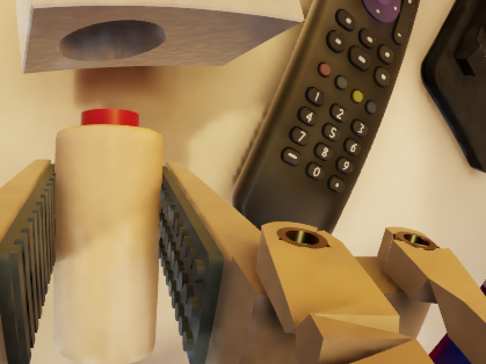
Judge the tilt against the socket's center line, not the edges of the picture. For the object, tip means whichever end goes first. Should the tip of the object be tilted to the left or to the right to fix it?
The tip should be tilted to the left.

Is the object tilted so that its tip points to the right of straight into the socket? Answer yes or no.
yes

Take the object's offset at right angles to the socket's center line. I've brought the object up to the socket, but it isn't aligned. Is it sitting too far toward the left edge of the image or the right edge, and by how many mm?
The left edge, 3 mm

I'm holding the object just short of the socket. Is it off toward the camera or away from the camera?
It's off away from the camera.
